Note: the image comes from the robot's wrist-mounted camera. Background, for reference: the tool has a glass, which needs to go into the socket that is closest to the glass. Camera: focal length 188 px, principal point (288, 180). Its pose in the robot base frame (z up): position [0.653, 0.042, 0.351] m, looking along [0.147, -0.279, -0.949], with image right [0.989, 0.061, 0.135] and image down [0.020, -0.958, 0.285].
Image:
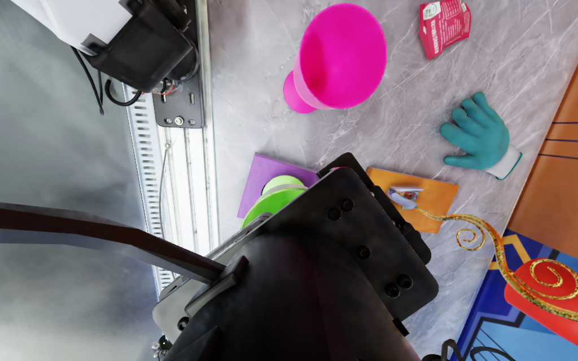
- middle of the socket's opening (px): (282, 196)
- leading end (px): (284, 198)
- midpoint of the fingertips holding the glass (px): (292, 227)
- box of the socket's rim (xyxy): [260, 176, 302, 215]
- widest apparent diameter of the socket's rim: 42 px
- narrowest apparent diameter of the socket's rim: 39 px
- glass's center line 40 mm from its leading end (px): (286, 203)
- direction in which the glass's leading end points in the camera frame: [-0.06, -0.11, 0.99]
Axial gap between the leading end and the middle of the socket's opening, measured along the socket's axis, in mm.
Unclear from this far: probably 27 to 62 mm. A closer look would settle it.
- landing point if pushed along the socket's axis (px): (282, 191)
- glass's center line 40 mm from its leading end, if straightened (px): (288, 208)
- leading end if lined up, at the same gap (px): (284, 203)
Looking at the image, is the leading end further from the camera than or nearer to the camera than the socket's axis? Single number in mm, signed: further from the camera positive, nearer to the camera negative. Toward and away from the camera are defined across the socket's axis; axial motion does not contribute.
-9
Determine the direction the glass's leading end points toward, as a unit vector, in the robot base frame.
[0.08, -0.18, -0.98]
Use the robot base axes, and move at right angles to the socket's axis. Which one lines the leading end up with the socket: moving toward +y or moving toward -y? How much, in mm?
-y, 10 mm
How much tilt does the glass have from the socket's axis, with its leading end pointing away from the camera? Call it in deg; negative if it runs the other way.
11
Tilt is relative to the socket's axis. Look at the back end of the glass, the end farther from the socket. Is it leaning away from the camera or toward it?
Toward it
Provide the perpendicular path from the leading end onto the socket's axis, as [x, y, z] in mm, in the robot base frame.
[-0.8, -9.6, 0.0]
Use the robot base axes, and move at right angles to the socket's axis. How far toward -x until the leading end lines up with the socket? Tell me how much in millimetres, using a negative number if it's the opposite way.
1
